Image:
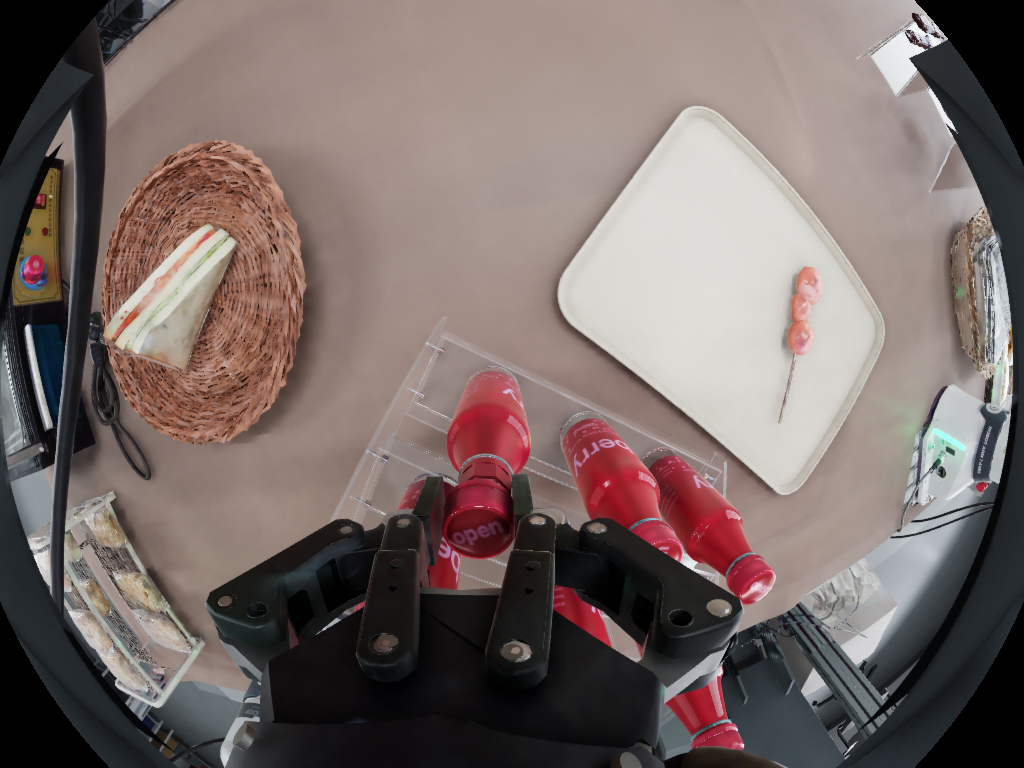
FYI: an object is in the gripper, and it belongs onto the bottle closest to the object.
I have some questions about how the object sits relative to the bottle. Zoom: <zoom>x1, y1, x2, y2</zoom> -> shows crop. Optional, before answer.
<zoom>420, 460, 530, 570</zoom>
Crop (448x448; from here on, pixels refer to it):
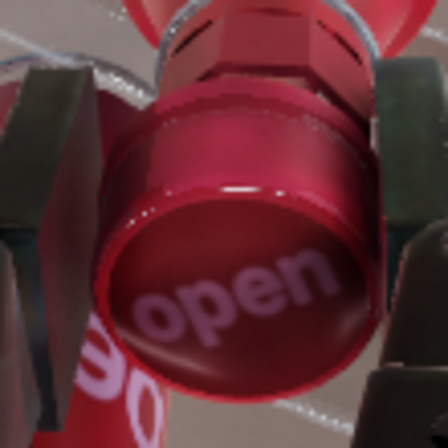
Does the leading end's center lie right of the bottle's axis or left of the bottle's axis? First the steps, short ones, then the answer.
Leading end at (243, 198), bottle at (261, 159)
Gap along the axis ≈ 3.3 mm
Pushed straight on, it lands at (244, 181)
Its miss has a component of 14.5 px left
Scale that way ≈ 9.63 px/mm
Offset = 14.5 / 9.63 = 1.5 mm
Answer: Left
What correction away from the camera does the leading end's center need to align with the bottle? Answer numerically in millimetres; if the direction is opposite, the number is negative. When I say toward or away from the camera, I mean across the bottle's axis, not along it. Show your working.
Leading end at (243, 198), bottle at (261, 159)
Gap along the axis ≈ 3.3 mm
Pushed straight on, it lands at (244, 181)
Its miss has a component of 23.6 px farther from the camera
Scale that way ≈ 8.2 px/mm
Offset = 23.6 / 8.2 = 2.9 mm
Answer: -2.9
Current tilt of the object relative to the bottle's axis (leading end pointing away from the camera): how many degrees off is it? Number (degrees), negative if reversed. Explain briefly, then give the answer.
If it were straight, the object would be seen about 31° from end-on
It's seen about 35° from end-on
Its tail end leans 35 - 31 = 4° farther from the camera, so its leading end points closer to the camera
Answer: -4
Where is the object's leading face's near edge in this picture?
(253, 77)
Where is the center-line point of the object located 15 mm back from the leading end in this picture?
(238, 287)
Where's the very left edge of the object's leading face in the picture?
(100, 185)
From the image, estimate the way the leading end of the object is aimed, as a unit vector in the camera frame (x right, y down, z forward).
[-0.04, -0.28, 0.96]
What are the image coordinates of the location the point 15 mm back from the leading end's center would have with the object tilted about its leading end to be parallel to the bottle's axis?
(235, 278)
